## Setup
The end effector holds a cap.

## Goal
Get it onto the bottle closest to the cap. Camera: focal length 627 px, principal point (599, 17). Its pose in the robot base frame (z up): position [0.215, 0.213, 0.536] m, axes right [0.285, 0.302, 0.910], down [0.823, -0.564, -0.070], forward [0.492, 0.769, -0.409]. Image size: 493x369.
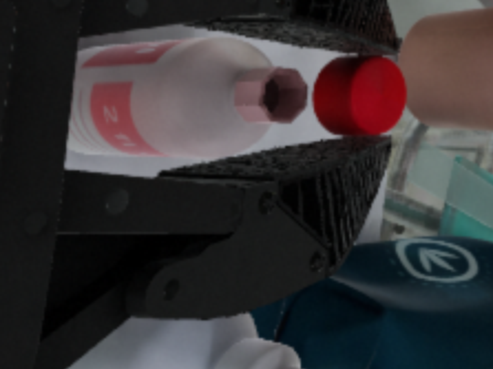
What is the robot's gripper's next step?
Move the cap 2.1 mm to the far side. Then push it straight on.
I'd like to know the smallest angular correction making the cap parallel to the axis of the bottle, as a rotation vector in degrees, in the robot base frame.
[0, 0, 0]
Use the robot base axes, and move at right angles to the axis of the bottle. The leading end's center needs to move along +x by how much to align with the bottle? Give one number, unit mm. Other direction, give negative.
0.8
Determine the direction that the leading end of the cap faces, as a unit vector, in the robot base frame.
[-0.01, 0.00, -1.00]
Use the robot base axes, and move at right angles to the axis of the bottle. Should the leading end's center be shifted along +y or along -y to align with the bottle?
+y
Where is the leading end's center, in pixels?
(342, 95)
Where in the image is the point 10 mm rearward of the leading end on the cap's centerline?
(367, 95)
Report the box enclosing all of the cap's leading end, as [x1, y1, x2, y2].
[309, 56, 371, 135]
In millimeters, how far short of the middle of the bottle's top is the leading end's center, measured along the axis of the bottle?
27.3 mm
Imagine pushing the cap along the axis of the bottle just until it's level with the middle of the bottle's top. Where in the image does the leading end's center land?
(278, 97)
